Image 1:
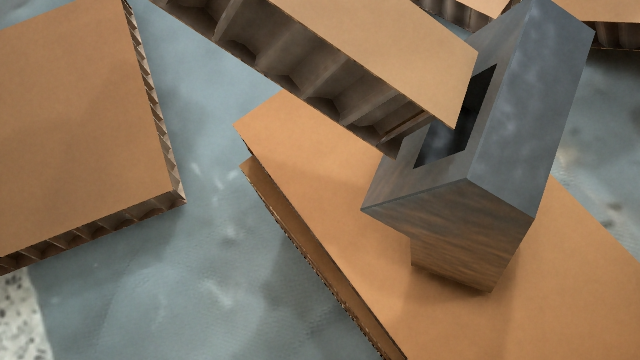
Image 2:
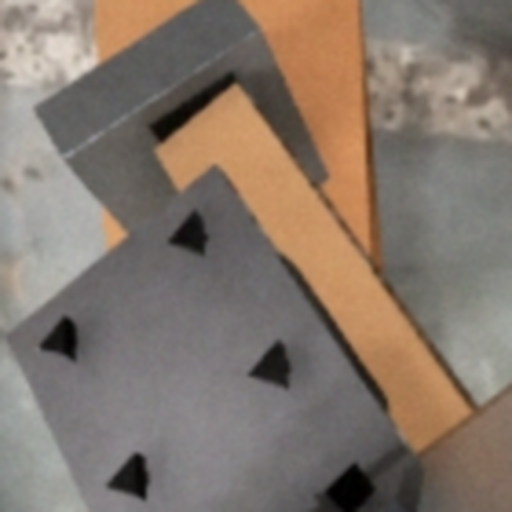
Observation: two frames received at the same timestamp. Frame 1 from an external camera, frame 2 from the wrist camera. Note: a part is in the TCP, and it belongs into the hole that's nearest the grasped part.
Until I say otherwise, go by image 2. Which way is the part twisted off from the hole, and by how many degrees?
Counterclockwise, 9°

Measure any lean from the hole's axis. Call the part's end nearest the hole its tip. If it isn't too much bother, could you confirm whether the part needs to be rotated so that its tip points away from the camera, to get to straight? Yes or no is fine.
No

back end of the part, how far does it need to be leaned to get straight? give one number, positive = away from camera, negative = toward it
+4°

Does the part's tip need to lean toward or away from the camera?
It needs to lean toward the camera.

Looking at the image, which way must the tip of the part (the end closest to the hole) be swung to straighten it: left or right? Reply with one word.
left

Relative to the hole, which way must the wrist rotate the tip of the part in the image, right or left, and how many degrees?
Left, 2 degrees
